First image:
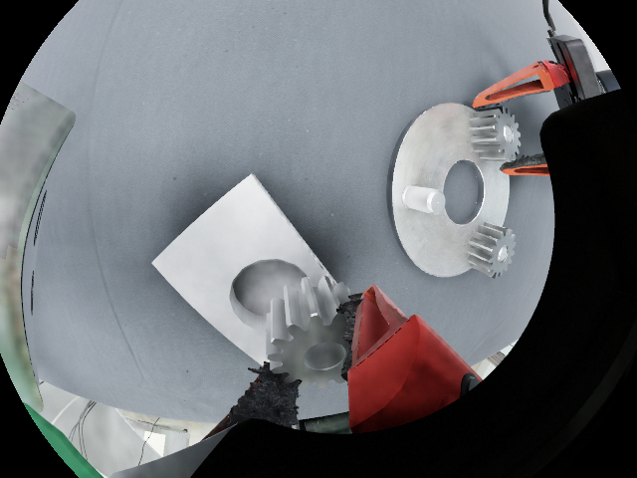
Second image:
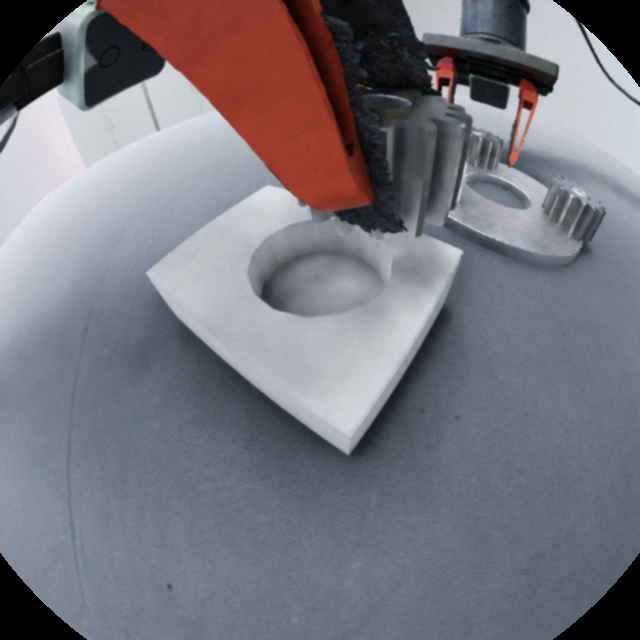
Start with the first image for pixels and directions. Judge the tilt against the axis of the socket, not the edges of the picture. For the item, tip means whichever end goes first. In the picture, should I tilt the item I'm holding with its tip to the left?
Yes
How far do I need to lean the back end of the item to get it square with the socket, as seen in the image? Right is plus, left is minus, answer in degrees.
3.8°
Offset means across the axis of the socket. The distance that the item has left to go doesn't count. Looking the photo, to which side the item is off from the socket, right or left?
Right
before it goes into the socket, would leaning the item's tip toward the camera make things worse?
yes
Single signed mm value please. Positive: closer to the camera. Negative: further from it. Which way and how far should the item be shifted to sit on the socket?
3
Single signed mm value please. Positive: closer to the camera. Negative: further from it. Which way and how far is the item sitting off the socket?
-3
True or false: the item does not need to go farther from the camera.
True
